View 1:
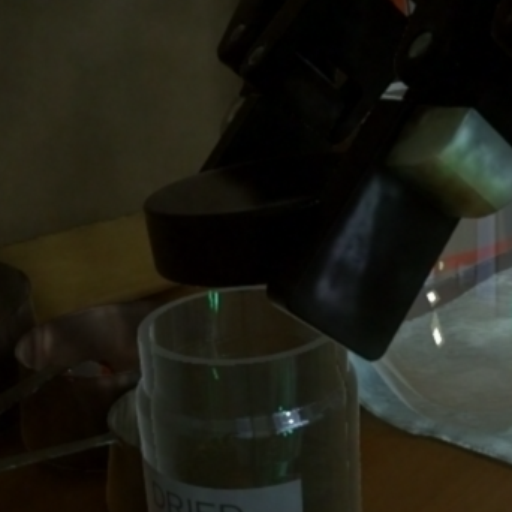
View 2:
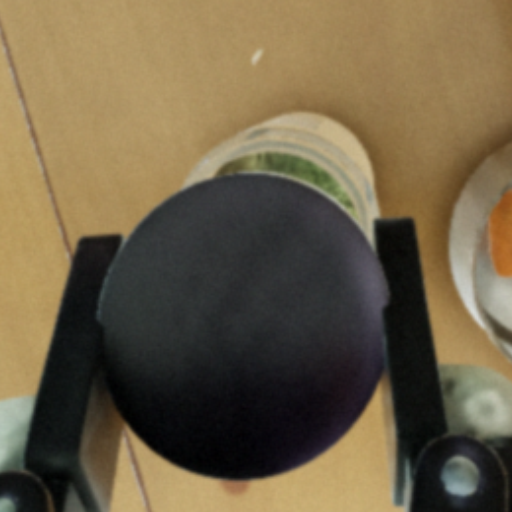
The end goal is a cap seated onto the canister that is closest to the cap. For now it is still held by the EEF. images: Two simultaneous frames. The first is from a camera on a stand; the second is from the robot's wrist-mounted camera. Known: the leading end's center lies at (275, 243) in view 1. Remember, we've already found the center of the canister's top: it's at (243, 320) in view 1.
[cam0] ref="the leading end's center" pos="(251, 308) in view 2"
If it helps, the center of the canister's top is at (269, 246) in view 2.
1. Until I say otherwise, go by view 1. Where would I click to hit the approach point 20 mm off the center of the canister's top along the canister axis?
(235, 216)
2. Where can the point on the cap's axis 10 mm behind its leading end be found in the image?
(266, 190)
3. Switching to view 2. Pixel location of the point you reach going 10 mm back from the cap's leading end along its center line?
(246, 319)
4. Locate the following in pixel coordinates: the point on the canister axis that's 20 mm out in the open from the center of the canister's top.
(255, 273)
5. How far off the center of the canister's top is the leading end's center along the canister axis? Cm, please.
1.39 cm
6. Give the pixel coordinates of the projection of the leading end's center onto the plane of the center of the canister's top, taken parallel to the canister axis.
(261, 286)
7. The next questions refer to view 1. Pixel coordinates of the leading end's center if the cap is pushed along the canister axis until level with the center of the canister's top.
(280, 314)
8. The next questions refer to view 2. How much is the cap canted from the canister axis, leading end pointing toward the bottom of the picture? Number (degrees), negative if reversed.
6
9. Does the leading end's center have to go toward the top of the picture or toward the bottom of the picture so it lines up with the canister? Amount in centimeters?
up, 0.70 cm
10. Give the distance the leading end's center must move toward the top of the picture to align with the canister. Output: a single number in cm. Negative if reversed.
0.70
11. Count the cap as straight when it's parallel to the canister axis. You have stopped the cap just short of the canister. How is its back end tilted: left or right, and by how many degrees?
Right, 2°
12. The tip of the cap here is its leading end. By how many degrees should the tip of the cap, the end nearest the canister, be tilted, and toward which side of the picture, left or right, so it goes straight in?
2° to the right
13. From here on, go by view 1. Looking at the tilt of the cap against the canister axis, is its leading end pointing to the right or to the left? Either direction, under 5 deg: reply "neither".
right
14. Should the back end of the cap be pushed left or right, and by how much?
Right, 6°
